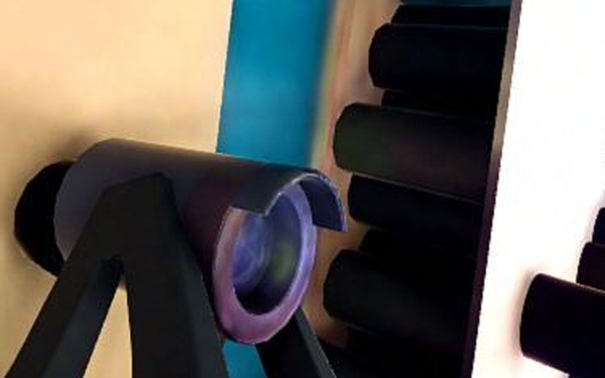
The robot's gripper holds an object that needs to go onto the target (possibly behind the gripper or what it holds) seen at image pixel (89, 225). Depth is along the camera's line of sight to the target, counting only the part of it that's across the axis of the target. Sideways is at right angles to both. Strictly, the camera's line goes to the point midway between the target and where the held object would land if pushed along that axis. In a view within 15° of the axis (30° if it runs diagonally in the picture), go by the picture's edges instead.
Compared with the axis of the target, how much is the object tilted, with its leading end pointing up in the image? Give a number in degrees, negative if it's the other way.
-4
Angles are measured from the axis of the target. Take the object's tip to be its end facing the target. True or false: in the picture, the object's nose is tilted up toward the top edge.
False
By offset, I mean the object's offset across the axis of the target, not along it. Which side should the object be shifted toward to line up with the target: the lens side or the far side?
the lens side
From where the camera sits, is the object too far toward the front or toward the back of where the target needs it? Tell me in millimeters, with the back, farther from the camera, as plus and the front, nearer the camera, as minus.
+1.8 mm
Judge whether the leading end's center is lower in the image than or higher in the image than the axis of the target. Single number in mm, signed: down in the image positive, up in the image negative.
-5.5
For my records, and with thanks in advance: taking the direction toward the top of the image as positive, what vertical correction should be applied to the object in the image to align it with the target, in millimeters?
-5.5 mm
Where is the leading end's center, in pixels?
(110, 205)
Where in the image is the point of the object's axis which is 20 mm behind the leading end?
(174, 224)
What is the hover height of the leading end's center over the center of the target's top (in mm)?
1.6
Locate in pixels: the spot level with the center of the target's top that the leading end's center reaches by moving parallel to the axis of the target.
(106, 204)
